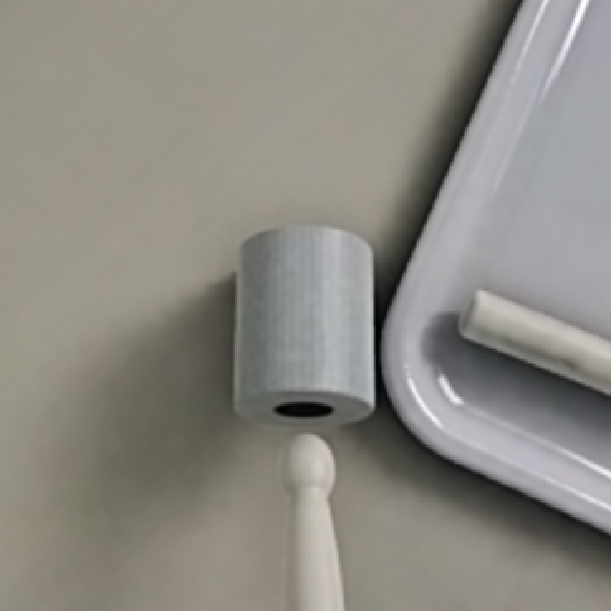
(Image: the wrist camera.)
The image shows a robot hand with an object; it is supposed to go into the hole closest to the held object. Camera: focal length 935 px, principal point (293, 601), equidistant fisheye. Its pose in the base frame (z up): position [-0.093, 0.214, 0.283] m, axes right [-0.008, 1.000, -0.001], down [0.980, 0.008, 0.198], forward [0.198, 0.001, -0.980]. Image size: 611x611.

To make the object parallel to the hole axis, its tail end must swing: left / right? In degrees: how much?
3° left
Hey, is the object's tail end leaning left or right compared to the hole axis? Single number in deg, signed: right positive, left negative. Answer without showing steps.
3
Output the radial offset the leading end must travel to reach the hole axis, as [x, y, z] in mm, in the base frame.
[0.7, 0.0, -2.7]
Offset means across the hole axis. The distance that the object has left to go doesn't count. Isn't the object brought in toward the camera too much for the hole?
Yes
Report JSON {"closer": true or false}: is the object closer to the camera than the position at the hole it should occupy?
{"closer": true}
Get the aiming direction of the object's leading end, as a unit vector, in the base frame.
[-0.85, -0.05, -0.52]
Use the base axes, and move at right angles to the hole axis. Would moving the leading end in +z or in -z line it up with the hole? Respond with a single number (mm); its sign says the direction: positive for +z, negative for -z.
-2.7
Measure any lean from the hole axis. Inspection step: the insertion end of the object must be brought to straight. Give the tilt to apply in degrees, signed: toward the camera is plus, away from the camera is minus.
16°
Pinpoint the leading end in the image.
(304, 436)
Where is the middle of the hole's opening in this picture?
(303, 410)
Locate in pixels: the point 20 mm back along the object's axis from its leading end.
(308, 507)
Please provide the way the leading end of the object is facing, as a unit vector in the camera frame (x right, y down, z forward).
[-0.04, -0.94, 0.34]
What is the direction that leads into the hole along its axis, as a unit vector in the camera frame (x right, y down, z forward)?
[0.01, -1.00, 0.06]
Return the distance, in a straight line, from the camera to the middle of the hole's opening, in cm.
24.4 cm
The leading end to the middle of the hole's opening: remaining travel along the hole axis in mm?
7.8 mm
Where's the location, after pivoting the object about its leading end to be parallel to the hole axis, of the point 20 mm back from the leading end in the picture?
(303, 514)
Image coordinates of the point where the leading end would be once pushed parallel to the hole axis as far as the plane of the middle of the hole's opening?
(304, 407)
